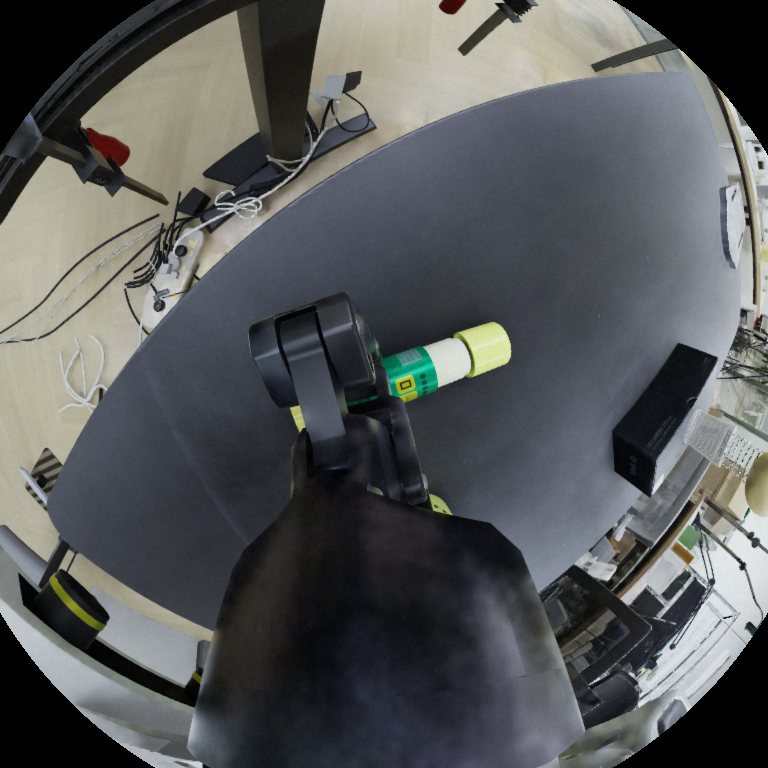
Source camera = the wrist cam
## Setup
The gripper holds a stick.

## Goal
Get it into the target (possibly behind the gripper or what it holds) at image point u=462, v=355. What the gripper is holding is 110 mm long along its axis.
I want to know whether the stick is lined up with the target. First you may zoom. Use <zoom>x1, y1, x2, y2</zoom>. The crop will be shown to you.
<zoom>380, 300, 520, 440</zoom>
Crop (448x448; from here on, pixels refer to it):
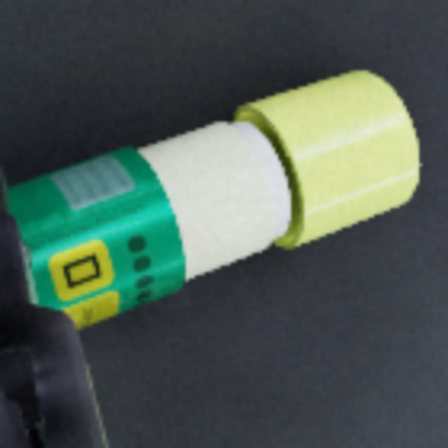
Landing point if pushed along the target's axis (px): [267, 176]
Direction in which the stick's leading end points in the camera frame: [0.93, -0.34, 0.16]
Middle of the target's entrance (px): [264, 177]
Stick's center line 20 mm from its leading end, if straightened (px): [172, 209]
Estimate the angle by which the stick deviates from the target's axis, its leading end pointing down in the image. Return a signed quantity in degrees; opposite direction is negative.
-0.8
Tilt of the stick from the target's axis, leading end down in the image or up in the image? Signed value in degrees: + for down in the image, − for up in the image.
-0.8
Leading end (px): [260, 178]
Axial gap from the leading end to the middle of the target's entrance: 1.8 mm
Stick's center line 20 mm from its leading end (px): [173, 210]
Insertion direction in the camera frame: [0.93, -0.33, 0.15]
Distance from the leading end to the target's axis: 1.6 mm
